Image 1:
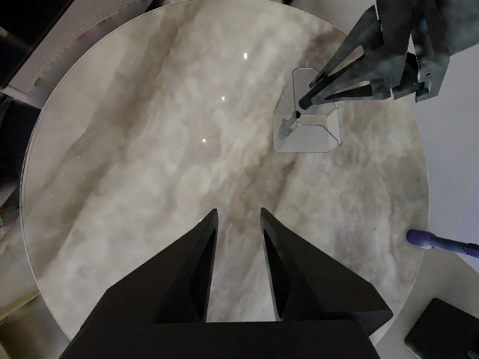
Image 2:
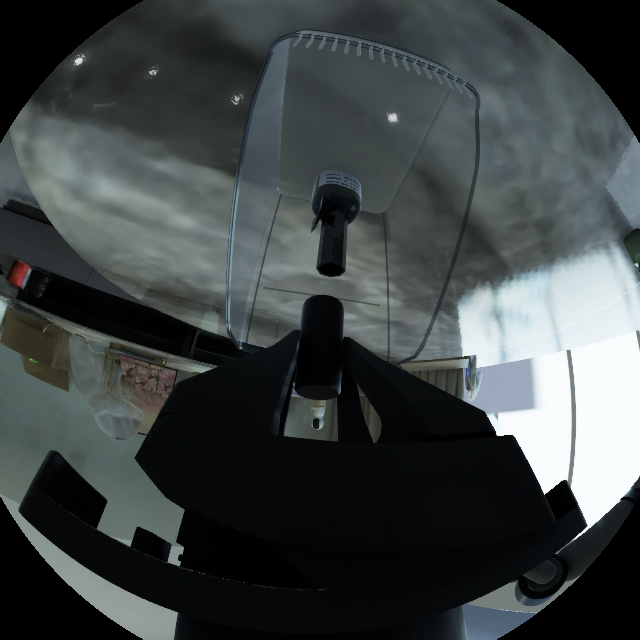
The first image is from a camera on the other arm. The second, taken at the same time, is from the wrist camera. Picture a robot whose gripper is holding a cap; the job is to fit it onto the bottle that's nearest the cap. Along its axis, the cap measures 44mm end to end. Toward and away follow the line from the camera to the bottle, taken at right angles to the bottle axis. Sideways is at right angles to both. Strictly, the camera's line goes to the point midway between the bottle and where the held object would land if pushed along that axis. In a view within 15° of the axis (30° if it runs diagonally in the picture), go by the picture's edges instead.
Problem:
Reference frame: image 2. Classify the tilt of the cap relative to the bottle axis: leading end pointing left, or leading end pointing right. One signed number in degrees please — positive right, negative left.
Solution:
-1
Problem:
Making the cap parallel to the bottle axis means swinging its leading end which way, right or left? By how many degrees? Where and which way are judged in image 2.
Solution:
1 degree right
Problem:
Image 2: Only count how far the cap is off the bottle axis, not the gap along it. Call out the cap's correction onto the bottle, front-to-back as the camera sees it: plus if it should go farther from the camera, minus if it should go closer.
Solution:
+2.5 mm
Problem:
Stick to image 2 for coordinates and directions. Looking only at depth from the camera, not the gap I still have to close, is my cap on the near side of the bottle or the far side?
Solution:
It's on the near side.
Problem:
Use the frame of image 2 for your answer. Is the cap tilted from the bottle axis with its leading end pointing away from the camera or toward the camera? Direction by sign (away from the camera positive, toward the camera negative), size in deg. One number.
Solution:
17
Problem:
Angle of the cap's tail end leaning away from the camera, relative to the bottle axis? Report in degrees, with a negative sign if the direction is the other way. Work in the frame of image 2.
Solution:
-17
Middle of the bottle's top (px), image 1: [296, 114]
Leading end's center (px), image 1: [304, 104]
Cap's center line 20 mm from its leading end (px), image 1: [314, 95]
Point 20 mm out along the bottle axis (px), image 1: [301, 107]
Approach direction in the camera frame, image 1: [-0.01, 0.12, 0.99]
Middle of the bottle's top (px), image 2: [330, 269]
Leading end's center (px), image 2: [323, 308]
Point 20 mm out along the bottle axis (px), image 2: [328, 302]
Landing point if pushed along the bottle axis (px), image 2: [327, 266]
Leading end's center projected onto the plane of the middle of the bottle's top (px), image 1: [297, 113]
